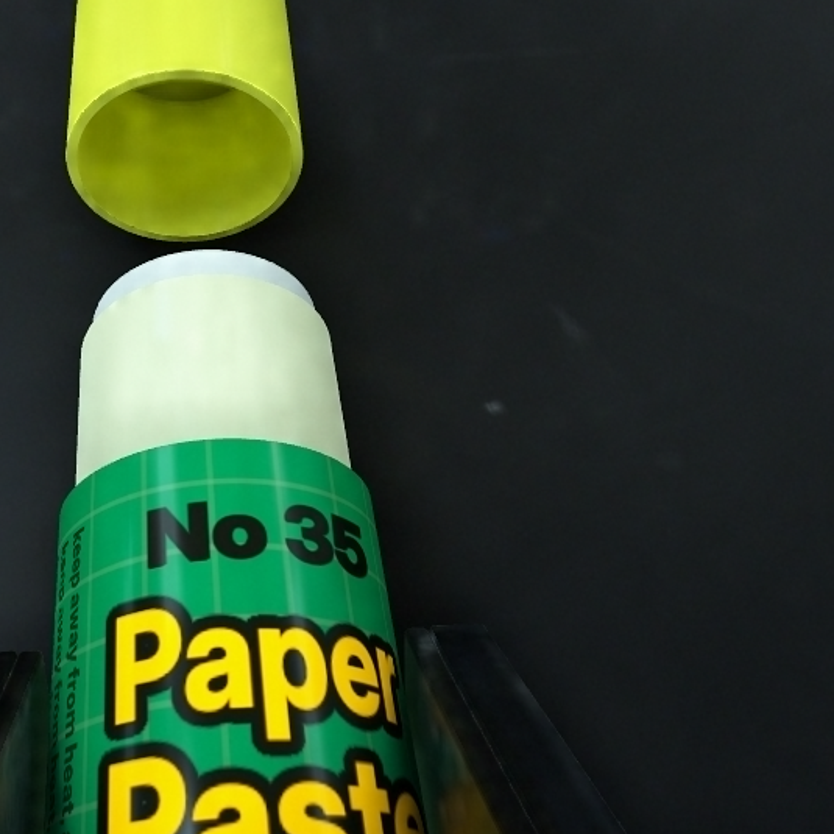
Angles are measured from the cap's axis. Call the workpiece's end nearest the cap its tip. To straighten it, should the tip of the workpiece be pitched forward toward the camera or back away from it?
The tip should be pitched forward toward the camera.

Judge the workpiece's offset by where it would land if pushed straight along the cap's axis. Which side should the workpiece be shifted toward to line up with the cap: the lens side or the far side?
the far side

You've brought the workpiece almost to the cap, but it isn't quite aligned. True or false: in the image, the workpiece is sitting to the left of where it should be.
False

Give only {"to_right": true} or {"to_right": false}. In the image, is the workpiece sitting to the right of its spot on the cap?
{"to_right": true}
